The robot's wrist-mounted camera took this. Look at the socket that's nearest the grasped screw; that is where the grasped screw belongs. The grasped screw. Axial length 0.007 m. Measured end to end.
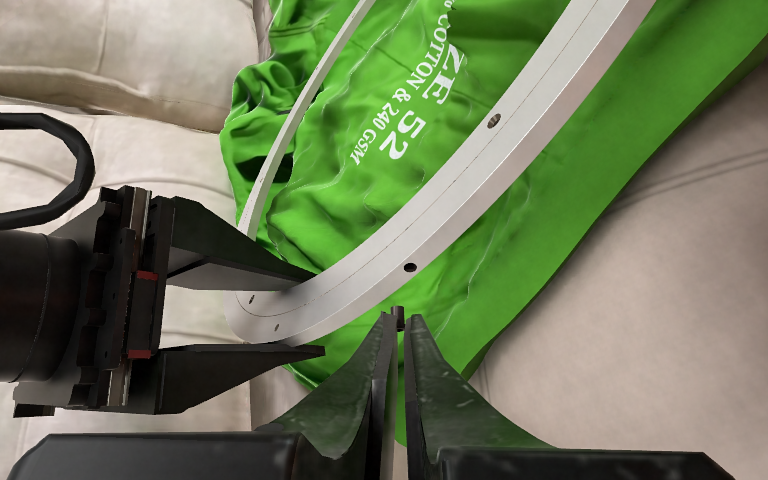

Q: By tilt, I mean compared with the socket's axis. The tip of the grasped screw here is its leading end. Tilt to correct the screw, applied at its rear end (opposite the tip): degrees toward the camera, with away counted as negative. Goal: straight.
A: 21.6°
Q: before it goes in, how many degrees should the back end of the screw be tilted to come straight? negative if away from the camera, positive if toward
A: +21.6°
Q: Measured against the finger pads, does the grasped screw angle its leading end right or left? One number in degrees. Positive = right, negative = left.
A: -2.9
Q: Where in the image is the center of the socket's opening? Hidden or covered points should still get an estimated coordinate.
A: (410, 267)
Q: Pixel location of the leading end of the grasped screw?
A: (397, 307)
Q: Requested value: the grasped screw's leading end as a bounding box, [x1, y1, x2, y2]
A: [390, 305, 403, 310]
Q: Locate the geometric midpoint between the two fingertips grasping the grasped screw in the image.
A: (398, 311)
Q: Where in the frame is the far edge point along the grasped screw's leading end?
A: (397, 310)
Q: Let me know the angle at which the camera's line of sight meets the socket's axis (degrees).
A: 44.5 degrees
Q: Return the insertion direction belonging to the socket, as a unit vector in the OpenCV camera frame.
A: [-0.01, -0.66, 0.75]
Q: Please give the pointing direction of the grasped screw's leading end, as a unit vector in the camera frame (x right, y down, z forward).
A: [-0.03, -0.89, 0.46]
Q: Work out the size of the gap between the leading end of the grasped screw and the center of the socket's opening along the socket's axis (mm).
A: 17.4 mm
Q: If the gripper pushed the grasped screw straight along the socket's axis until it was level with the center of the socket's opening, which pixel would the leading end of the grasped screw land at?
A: (395, 268)
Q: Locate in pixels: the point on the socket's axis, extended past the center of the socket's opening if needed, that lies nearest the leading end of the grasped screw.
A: (413, 307)
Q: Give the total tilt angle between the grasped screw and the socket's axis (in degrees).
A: 21.6 degrees
